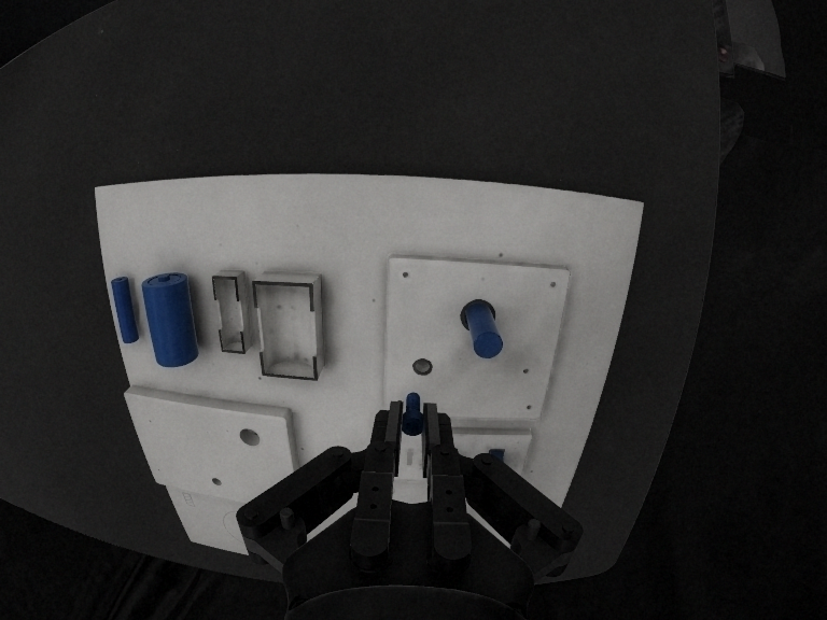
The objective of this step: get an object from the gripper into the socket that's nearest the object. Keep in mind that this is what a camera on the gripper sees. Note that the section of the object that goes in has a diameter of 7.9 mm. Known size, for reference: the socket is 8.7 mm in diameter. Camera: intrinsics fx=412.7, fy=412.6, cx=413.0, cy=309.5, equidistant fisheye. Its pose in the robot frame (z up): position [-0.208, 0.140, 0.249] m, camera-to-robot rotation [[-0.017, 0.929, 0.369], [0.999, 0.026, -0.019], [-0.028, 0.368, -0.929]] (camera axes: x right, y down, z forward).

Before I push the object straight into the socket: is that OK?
Not yet. Move the object 5 mm to the right and 2 mm toward the viewer. Then guide it straight in.
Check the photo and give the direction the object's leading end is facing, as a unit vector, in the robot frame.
[0.00, -0.02, -1.00]
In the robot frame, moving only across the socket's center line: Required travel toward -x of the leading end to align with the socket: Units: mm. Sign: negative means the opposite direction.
+2
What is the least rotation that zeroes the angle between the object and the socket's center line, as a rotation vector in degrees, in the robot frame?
[1, 0, 0]
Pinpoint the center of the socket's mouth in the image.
[422, 367]
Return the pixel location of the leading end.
[413, 397]
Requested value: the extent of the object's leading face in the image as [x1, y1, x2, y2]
[406, 392, 420, 403]
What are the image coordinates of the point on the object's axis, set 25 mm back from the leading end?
[412, 424]
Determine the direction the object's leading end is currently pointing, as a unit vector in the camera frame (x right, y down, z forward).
[0.01, -0.37, 0.93]
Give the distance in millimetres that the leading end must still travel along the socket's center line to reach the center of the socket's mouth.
34 mm
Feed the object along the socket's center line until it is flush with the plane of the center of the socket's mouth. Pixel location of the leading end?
[414, 369]
